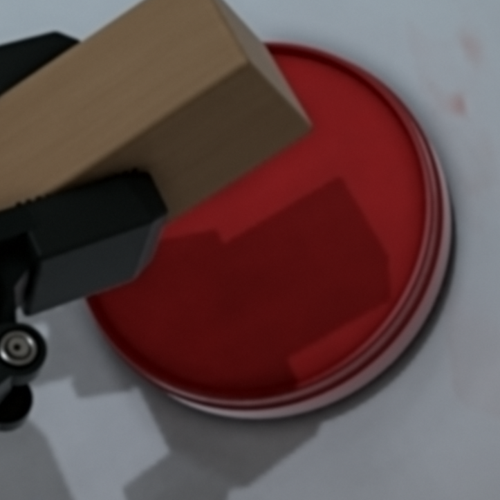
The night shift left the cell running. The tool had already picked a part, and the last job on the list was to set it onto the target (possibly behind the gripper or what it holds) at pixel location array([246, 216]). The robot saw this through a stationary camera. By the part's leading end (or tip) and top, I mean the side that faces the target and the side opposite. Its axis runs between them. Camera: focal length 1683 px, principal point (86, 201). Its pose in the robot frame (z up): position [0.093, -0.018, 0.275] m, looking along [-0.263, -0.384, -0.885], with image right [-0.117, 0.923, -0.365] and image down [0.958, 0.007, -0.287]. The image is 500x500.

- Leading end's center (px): (161, 168)
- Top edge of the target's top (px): (240, 42)
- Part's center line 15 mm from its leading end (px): (122, 138)
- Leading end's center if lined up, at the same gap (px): (170, 141)
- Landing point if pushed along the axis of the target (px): (238, 240)
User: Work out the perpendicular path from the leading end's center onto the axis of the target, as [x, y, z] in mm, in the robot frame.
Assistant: [-4.3, 0.9, 0.0]
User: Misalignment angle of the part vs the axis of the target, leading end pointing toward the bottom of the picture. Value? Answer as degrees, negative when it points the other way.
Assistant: -1
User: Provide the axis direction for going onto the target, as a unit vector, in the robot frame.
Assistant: [0.00, 0.00, -1.00]
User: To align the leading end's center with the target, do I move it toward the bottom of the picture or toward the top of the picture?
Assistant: Up
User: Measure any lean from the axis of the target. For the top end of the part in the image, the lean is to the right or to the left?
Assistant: left
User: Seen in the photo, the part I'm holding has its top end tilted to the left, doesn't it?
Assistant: Yes
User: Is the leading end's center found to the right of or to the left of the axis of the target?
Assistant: Left
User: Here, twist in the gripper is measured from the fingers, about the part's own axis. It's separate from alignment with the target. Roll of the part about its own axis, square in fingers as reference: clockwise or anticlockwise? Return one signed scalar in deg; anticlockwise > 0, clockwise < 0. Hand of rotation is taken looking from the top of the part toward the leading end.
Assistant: 1
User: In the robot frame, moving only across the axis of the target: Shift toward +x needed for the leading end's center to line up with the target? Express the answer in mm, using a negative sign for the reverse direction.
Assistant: -4.3
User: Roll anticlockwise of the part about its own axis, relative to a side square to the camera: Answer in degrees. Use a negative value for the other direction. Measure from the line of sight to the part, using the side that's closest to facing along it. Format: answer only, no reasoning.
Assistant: -22
